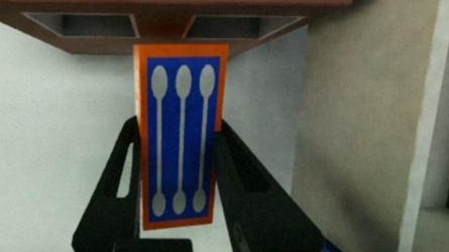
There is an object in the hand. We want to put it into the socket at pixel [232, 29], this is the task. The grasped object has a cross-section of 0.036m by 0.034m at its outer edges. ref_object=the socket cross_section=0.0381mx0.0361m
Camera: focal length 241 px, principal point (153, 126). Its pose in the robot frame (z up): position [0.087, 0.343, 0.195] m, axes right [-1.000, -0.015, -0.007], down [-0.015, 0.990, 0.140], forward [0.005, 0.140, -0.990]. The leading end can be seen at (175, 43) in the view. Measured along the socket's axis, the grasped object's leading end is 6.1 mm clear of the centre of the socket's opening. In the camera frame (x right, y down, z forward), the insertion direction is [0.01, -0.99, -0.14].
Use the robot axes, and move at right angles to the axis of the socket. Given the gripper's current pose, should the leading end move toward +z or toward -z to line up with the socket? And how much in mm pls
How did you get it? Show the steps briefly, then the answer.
Move to the right ≈ 25.1 mm, along [-0.98, 0.00, 0.19]
Move further from the camera ≈ 2.7 mm, along [-0.19, 0.00, -0.98]
z: 25.1 × 0.19 + 2.7 × -0.98 = 2.1 mm
Final answer: +z, 2.1 mm
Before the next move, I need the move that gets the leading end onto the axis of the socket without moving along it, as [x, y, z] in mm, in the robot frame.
[-25.1, 0.0, 2.0]
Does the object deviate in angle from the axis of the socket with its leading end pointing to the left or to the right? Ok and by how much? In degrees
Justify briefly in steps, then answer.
Leading end at (175, 43)
50 mm back along its center line: (172, 145)
If it were straight, that would be at (172, 150)
The difference has a component of 1.6 px to the left
At about 1.98 px/mm, that's 1.6 / 1.98 = 0.8 mm
Its back end leans asin(0.8 / 50) = 1° that way, so its leading end points to the right
Final answer: Right, 1°
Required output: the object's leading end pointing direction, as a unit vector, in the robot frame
[0.02, -0.98, 0.18]
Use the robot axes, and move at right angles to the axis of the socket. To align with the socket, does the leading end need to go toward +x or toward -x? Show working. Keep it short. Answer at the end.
Move to the right ≈ 25.1 mm, along [-0.98, 0.00, 0.19]
Move further from the camera ≈ 2.7 mm, along [-0.19, 0.00, -0.98]
x: 25.1 × -0.98 + 2.7 × -0.19 = -25.1 mm
Final answer: -x
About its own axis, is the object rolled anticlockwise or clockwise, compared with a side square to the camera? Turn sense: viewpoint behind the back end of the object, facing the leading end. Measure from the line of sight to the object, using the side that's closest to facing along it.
Clockwise
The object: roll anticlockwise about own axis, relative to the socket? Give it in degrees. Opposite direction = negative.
-8
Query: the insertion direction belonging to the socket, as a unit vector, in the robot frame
[0.00, -1.00, 0.00]
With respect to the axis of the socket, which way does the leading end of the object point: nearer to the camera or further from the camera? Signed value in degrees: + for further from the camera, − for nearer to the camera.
-10
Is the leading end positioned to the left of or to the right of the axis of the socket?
Left
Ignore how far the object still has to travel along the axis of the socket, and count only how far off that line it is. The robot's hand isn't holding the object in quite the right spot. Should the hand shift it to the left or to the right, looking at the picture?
It should shift it to the right.
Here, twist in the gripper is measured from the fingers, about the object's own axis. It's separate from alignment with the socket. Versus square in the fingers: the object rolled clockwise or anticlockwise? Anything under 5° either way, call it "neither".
Clockwise
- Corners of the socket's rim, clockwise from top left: (196, 16), (299, 17), (258, 38), (184, 37)
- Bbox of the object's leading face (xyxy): [133, 43, 228, 44]
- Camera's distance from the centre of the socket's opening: 12.0 cm
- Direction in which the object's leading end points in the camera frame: [0.00, -0.95, -0.31]
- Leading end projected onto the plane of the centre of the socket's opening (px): (175, 29)
